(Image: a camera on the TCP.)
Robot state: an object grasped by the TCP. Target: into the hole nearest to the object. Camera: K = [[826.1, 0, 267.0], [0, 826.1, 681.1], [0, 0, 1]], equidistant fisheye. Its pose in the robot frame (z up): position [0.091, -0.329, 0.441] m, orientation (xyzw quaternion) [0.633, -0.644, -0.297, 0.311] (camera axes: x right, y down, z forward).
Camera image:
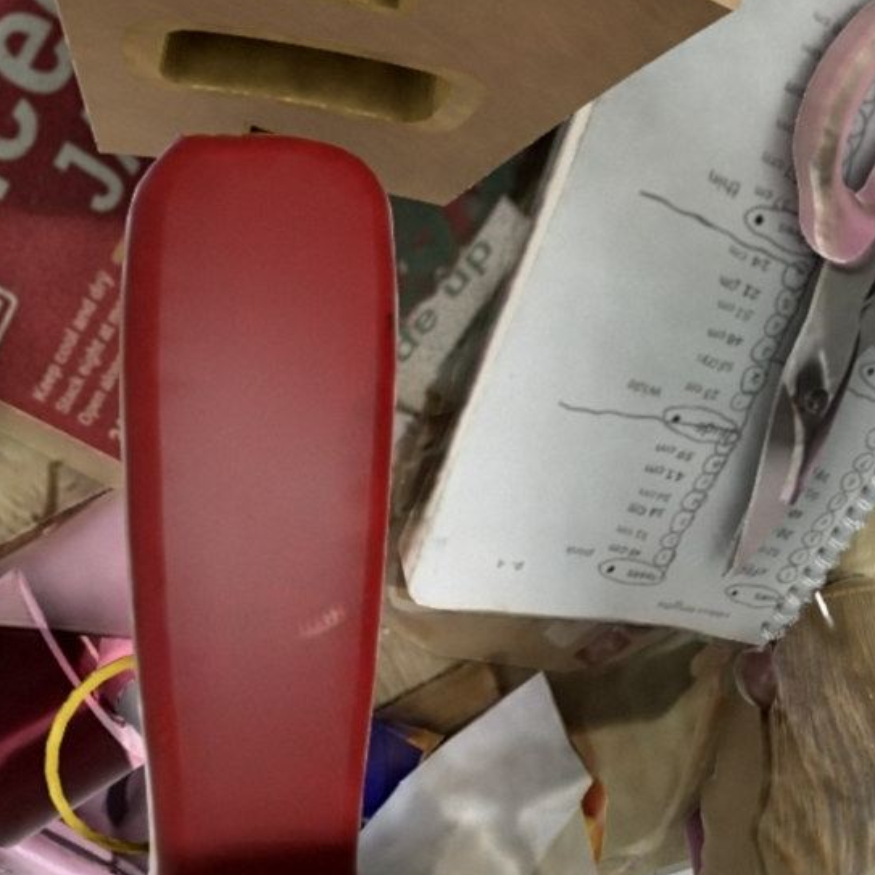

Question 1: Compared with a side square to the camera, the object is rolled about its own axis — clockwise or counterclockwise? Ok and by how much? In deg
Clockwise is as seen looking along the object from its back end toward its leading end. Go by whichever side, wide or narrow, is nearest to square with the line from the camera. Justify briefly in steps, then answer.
Across its leading end, its midline runs from x=168, y=139 to x=344, y=152
Square to the camera, that would run from x=168, y=145 to x=348, y=146
So it's rolled about 12° clockwise
Final answer: clockwise, 12 deg
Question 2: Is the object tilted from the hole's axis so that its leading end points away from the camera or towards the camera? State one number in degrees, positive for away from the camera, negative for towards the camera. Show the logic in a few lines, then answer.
If it were straight, the object would be seen about 70° from end-on
It's seen about 69° from end-on
Its back end leans 70 - 69 = 1° towards the camera, so its leading end points away from the camera
Final answer: 1
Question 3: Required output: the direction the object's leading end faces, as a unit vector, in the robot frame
[0.83, -0.03, -0.56]
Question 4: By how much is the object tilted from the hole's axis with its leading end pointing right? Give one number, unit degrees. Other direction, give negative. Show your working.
Leading end at x=258, y=144
50 mm back along its center line: x=254, y=599
If it were straight, that would be at x=196, y=594
The difference has a component of 58.4 px right
At about 9.24 px/mm, that's 58.4 / 9.24 = 6.3 mm
Its back end leans asin(6.3 / 50) = 7° that way, so its leading end points left
Final answer: -7
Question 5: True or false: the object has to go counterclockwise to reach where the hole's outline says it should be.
True.
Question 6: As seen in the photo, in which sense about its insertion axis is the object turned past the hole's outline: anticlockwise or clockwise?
clockwise
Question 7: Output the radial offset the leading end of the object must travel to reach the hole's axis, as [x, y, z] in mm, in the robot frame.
[0.0, -3.5, 1.0]
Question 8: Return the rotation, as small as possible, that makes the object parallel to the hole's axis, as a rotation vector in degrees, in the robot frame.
[-4, -1, -6]
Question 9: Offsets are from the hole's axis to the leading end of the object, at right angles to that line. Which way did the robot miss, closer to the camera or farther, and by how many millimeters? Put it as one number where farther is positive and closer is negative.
+0.9 mm
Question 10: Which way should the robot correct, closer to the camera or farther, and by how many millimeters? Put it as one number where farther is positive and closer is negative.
-0.9 mm
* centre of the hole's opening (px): x=302, y=76
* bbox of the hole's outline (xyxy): [156, 25, 464, 127]
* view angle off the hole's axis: 65 deg
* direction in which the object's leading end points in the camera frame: [0.01, -0.96, -0.28]
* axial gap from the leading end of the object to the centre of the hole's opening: 8.7 mm
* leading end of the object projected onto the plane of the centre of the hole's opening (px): x=269, y=75
